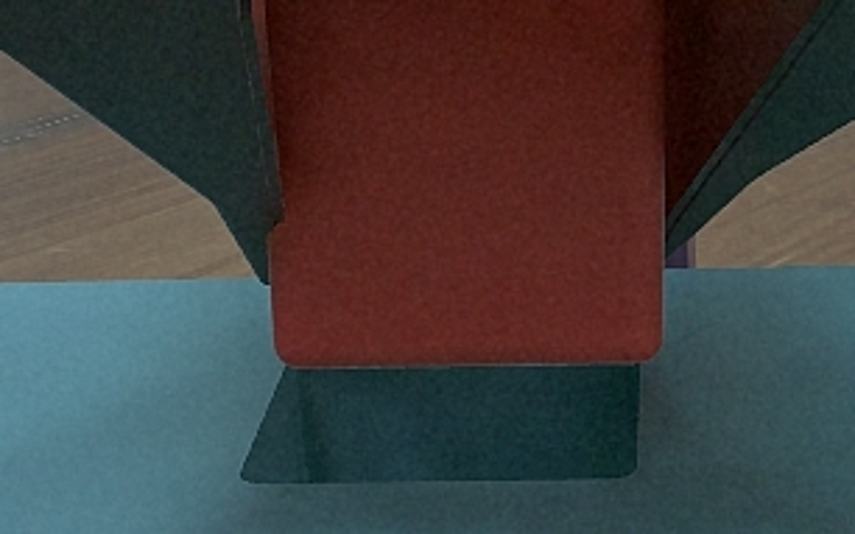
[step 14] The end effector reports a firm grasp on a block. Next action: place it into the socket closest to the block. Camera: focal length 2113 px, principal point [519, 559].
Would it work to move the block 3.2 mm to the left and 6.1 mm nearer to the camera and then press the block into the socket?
Not yet. Swing the block's back end 8 deg nearer to the camera, pivoting on its bottom. Twist it 2 deg clockwise, as seen from its back end. Then make that move, and slide it straight in.
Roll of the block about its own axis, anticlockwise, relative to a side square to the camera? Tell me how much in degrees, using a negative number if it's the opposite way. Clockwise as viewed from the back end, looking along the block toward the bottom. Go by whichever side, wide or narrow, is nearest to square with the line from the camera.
-3
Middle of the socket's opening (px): [452, 402]
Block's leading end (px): [476, 328]
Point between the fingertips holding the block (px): [450, 223]
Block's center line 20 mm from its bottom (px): [471, 151]
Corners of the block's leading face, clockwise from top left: [319, 294], [649, 288], [661, 368], [274, 373]
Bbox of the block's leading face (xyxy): [274, 288, 661, 373]
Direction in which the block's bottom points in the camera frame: [0.02, 0.95, 0.32]
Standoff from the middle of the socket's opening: 6.4 mm
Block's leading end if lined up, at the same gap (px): [449, 349]
